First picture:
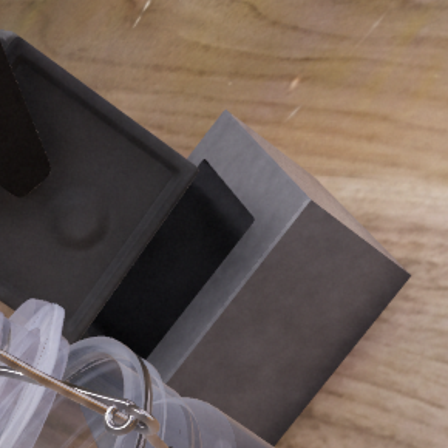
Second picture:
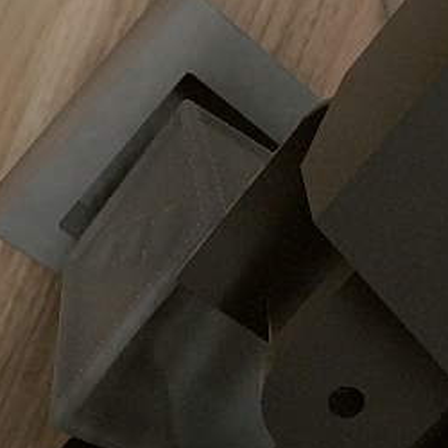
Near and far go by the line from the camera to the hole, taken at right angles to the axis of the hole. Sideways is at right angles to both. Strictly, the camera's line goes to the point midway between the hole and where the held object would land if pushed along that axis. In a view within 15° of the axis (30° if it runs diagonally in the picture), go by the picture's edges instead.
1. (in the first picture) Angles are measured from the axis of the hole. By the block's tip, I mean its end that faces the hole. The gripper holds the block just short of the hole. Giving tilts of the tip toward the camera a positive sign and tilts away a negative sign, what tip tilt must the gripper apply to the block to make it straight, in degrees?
-8°
